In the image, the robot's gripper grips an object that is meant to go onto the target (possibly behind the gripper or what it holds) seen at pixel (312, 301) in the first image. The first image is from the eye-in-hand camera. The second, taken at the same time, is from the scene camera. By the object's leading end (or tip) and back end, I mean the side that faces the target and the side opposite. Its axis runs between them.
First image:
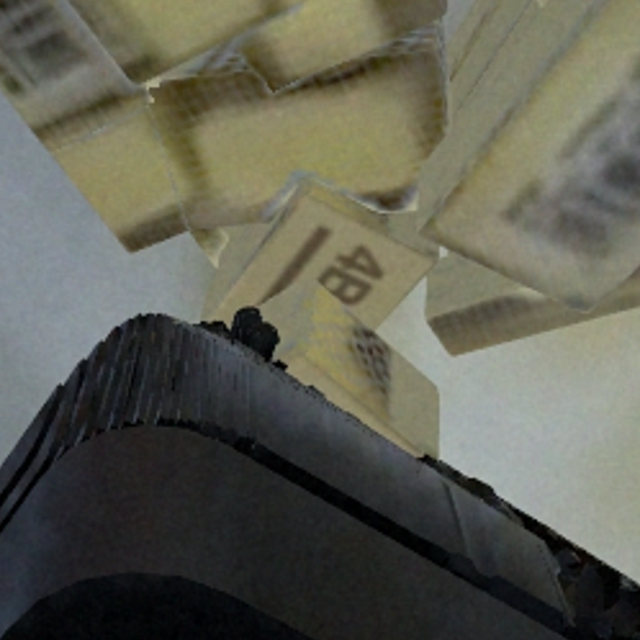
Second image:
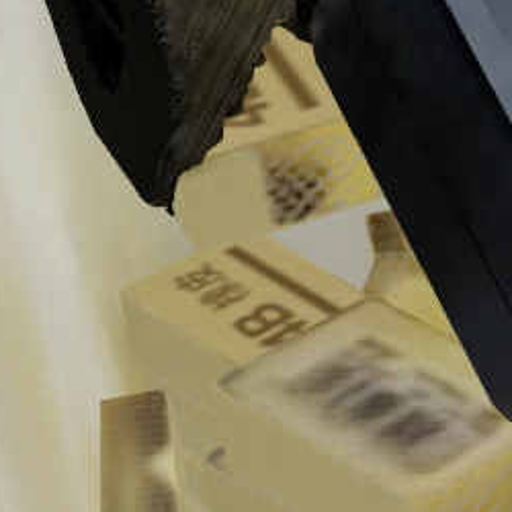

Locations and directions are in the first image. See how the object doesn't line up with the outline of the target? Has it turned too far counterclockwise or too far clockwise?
clockwise
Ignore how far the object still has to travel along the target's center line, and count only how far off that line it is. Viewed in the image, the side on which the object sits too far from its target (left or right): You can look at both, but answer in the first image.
Left
